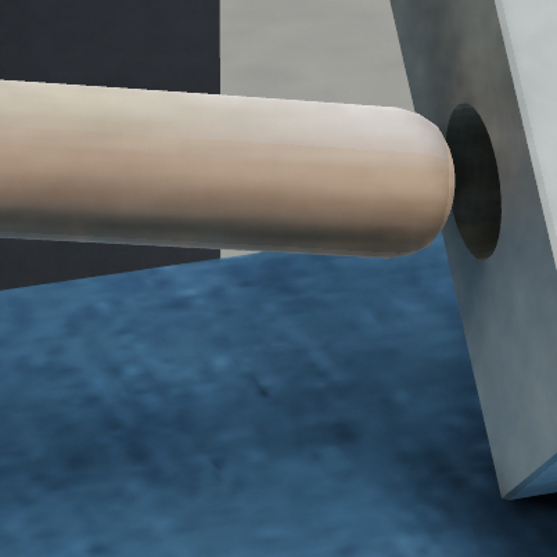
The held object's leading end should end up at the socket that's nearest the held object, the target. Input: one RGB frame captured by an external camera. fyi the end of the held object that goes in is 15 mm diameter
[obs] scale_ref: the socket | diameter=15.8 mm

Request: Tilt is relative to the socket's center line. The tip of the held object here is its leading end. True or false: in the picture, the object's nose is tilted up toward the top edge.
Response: False
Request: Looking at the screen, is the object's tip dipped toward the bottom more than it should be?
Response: Yes
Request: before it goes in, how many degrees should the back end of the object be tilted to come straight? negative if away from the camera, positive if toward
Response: -4.7°
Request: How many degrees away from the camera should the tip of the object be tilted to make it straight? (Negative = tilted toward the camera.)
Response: -4.7°
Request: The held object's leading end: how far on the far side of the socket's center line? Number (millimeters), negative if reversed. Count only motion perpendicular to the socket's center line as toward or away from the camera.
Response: 0.0
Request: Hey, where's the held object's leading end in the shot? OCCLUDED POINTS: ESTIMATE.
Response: [438, 185]
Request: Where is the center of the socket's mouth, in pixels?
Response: [472, 181]
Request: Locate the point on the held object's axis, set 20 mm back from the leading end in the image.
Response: [247, 174]
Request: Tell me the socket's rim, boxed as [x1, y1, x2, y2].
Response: [445, 103, 501, 259]
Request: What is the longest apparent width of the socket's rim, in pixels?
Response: 158 px
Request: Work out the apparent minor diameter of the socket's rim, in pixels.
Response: 52 px
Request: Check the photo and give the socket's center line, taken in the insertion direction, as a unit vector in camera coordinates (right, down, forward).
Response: [0.93, -0.12, 0.34]
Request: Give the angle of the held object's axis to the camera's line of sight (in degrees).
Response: 67.2°
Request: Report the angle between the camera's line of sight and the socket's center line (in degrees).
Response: 71.1°
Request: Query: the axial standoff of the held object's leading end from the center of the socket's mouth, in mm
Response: 3.5 mm
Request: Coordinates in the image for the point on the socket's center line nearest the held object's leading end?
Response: [439, 186]
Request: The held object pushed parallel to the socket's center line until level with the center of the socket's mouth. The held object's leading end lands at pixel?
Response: [472, 181]
